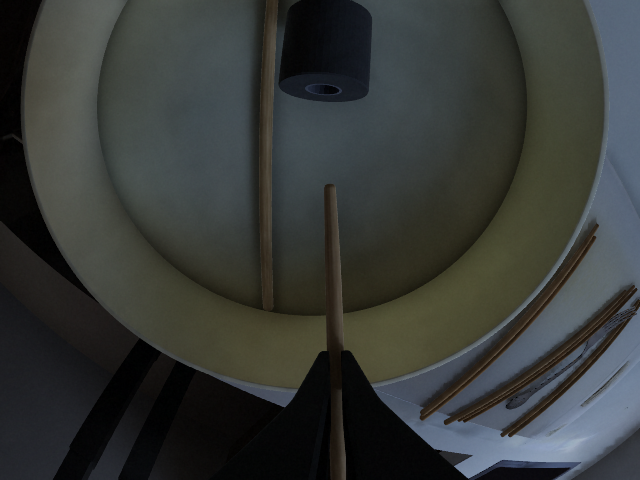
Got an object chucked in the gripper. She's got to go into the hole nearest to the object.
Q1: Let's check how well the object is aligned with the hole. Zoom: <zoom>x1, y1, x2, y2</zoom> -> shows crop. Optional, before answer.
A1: <zoom>220, 50, 470, 300</zoom>
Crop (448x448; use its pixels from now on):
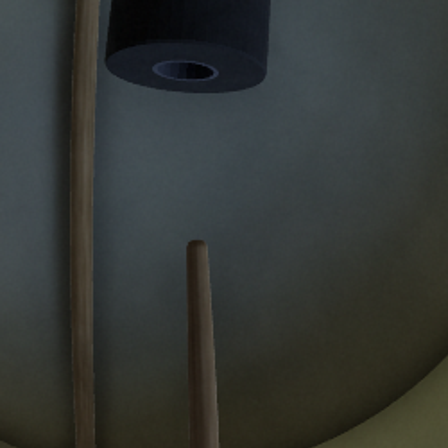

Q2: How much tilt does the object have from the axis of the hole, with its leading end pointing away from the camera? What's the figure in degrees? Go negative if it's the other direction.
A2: 2.9

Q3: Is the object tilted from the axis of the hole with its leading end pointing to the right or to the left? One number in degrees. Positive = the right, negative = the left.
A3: -6.8

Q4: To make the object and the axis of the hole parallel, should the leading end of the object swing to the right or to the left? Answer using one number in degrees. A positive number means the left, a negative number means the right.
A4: -6.8

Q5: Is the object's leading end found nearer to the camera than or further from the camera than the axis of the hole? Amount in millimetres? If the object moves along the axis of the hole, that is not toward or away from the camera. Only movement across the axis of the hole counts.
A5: nearer, 2.5 mm

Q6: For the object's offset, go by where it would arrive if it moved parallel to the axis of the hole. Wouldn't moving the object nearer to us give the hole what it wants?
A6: No
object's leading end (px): (196, 239)
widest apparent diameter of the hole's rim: 57 px
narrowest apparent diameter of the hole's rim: 17 px
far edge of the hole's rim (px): (185, 79)
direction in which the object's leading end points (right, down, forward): [-0.04, -0.99, -0.12]
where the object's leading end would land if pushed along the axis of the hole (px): (209, 68)
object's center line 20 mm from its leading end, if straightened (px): (187, 351)
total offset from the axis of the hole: 5.0 mm
